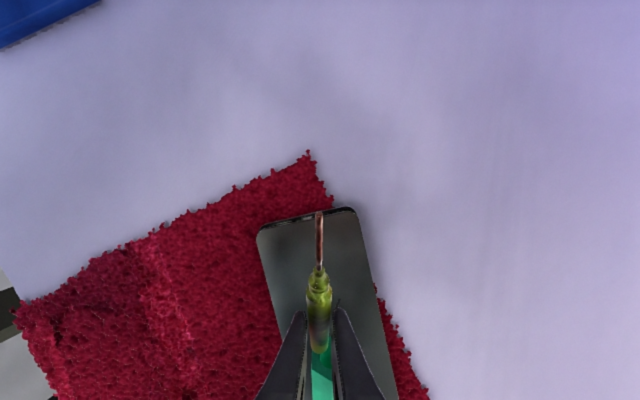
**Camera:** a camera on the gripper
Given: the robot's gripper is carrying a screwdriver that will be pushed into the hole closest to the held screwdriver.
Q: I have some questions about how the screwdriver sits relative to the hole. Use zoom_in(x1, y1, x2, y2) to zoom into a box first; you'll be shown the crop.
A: zoom_in(250, 270, 370, 390)
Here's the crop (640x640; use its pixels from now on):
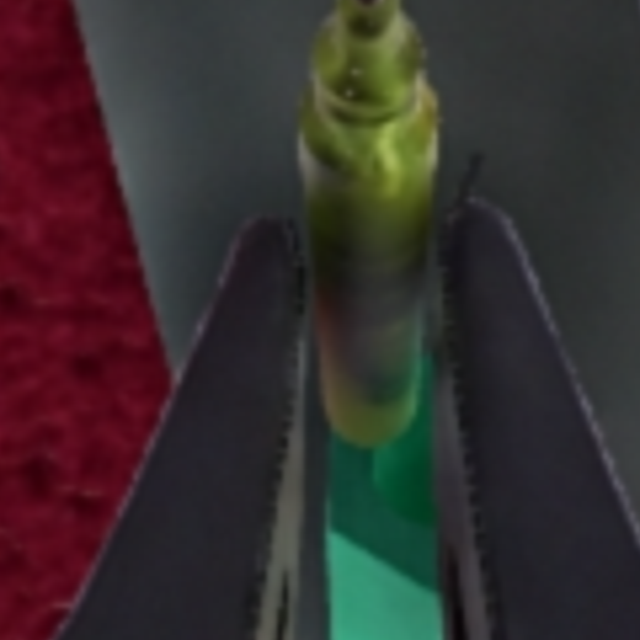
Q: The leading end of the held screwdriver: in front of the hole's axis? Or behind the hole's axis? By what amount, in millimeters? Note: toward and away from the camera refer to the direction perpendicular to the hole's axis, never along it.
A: 2.0 mm behind
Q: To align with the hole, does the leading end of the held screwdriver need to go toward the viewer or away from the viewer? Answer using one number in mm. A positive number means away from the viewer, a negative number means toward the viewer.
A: -2.0
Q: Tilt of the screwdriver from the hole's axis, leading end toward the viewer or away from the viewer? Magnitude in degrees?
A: 13.9° away
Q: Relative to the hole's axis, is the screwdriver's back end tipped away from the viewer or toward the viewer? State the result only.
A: toward
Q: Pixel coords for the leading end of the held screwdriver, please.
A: [370, 397]
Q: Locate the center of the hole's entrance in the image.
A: [433, 465]
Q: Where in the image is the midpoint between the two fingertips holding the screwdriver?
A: [371, 265]
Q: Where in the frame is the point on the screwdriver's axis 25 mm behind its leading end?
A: [369, 269]
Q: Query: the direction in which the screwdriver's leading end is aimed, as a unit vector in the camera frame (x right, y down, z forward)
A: [0.00, 0.76, 0.65]
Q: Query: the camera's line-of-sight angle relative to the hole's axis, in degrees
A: 30.8
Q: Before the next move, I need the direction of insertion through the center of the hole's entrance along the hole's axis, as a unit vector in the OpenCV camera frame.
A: [0.01, 0.89, 0.45]
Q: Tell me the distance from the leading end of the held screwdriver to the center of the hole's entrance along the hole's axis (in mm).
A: 6.2
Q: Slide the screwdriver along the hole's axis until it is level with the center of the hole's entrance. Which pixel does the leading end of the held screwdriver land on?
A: [371, 441]
